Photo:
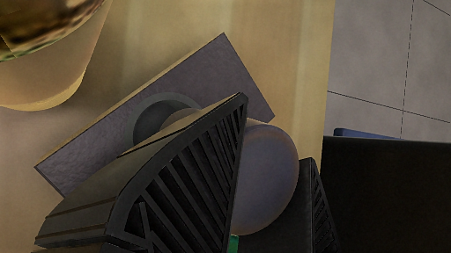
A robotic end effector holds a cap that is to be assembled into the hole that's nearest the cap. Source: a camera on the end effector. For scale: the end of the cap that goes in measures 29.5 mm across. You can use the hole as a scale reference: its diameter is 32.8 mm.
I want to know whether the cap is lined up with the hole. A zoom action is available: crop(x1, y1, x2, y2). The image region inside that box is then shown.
crop(70, 40, 260, 230)
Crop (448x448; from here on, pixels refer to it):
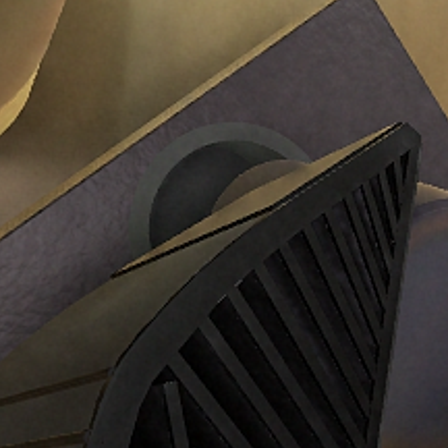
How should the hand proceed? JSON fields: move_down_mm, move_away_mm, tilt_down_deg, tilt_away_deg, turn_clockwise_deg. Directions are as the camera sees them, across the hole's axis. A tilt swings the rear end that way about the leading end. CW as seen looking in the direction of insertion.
{"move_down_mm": -0.3, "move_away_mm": -2.6, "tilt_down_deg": -12, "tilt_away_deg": -7, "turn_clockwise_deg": 0}
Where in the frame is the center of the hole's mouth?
(239, 228)
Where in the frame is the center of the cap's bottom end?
(279, 236)
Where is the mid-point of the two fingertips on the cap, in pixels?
(419, 239)
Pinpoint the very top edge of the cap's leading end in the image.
(299, 160)
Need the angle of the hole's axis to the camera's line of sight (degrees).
18°
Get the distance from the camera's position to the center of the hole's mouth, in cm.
13.2 cm
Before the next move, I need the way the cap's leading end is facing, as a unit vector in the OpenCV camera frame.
[-0.52, -0.23, 0.82]
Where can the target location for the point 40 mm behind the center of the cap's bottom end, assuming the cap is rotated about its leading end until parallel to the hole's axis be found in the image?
(401, 255)
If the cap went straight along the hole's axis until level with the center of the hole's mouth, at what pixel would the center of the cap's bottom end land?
(252, 232)
